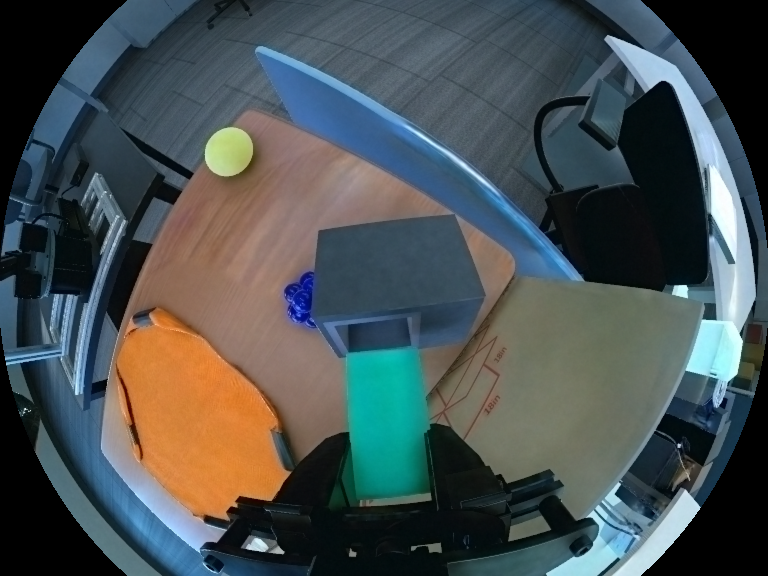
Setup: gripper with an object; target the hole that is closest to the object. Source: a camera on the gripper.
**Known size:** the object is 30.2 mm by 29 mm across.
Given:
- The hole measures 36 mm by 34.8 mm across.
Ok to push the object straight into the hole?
No. Tilt the object's back end 2.9 deg further from the camera, pivoting on its leading end. Roll it 5.2 deg anticlockwise, as seen from its back end. Shift the object 6.0 mm further from the camera. Then push it straight in.

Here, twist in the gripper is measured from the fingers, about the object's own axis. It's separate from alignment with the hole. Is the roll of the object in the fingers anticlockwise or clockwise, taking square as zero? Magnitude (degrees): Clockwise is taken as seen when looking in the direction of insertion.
clockwise, 7.8 deg

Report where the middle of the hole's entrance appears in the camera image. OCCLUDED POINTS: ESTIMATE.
(376, 337)

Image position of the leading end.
(382, 362)

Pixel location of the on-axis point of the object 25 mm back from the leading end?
(387, 414)

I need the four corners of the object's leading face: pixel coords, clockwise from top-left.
(346, 352), (417, 346), (411, 370), (353, 374)

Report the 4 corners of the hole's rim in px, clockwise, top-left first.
(333, 325), (411, 317), (411, 345), (348, 352)

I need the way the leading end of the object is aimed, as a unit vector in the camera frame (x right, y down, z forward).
[-0.09, -0.79, 0.61]

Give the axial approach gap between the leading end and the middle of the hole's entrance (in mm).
16.0 mm

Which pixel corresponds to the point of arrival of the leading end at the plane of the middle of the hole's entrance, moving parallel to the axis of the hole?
(379, 331)

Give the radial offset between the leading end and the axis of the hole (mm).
6.2 mm
